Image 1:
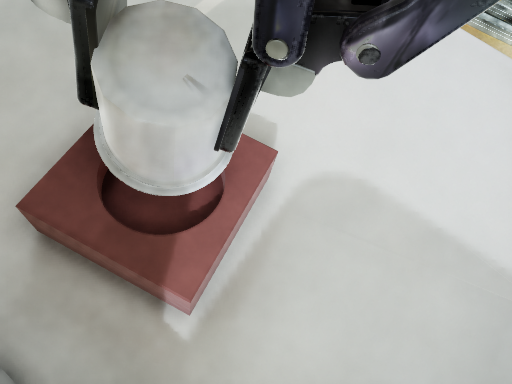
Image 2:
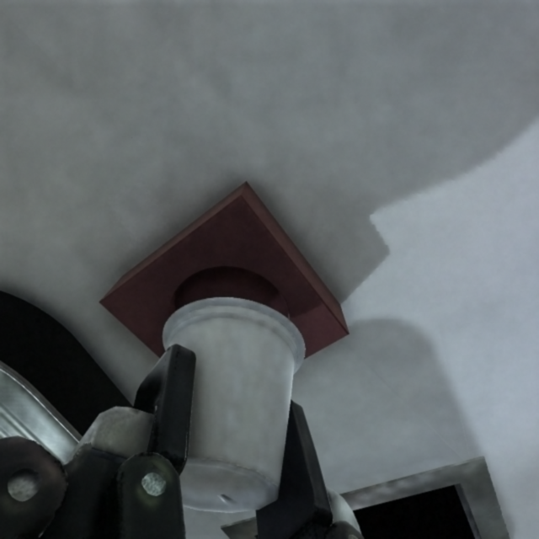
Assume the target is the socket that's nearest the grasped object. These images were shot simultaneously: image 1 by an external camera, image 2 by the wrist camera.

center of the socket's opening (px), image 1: (162, 176)
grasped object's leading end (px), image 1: (167, 129)
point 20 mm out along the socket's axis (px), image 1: (160, 149)
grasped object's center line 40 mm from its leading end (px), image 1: (167, 72)
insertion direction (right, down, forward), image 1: [-0.15, 0.46, 0.87]
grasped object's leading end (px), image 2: (234, 346)
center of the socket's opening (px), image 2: (229, 321)
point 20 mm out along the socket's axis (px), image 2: (222, 351)
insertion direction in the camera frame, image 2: [0.02, -0.43, 0.90]
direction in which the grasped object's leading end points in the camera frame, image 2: [0.07, -0.63, 0.77]
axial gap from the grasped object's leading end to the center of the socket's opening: 23.2 mm
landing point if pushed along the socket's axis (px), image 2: (240, 311)
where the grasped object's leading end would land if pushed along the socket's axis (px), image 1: (170, 163)
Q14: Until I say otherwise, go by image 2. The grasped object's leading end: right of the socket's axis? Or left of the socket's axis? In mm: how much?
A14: right, 3.9 mm
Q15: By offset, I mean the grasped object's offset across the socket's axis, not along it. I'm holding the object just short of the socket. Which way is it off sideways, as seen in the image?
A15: Right.
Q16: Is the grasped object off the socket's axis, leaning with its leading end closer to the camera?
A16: yes
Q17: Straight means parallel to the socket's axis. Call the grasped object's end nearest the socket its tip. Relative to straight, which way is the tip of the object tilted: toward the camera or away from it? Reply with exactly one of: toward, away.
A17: toward
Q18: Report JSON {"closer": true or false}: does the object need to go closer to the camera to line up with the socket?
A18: {"closer": false}
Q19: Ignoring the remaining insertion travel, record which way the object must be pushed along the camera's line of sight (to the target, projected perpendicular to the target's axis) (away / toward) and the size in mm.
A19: Away, 5.8 mm
